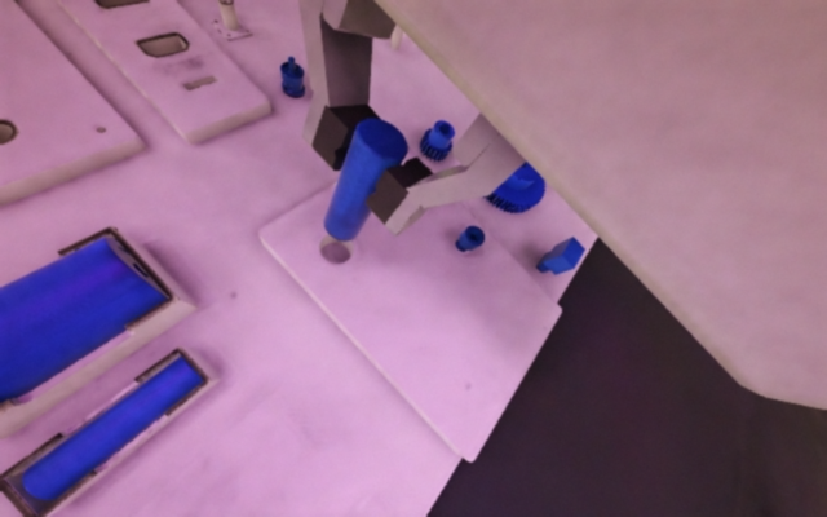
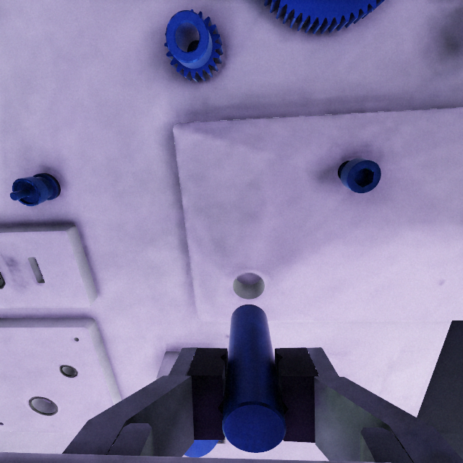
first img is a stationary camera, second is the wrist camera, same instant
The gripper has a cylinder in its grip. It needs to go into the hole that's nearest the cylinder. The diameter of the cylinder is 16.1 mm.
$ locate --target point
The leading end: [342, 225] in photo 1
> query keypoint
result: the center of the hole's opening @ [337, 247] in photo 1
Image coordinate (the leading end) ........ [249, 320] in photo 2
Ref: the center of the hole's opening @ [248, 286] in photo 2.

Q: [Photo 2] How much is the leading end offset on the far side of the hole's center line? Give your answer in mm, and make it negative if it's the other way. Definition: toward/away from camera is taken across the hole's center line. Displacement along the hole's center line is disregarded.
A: -0.4
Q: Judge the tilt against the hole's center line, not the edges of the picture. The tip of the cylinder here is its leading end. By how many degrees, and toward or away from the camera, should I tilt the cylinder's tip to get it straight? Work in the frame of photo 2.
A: 10.8 degrees, toward the camera.
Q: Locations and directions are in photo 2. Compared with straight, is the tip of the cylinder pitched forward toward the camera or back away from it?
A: The tip is pitched back away from the camera.
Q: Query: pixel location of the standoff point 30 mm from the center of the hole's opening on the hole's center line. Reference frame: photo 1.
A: [342, 222]
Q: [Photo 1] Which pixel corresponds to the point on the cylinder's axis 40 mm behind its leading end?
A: [373, 159]
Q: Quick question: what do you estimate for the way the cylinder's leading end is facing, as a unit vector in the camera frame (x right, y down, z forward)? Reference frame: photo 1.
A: [-0.45, 0.42, 0.79]
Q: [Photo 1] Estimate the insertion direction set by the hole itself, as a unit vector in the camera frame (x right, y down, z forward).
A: [-0.32, 0.32, 0.89]
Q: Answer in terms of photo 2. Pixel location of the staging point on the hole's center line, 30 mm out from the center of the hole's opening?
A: [249, 327]
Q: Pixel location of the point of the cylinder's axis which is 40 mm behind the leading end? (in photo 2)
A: [252, 398]
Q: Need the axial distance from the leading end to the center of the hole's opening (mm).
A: 26.0 mm
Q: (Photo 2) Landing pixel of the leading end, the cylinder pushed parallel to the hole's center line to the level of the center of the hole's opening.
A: [248, 285]
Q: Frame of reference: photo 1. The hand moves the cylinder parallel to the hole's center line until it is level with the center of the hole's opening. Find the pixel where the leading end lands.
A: [337, 247]
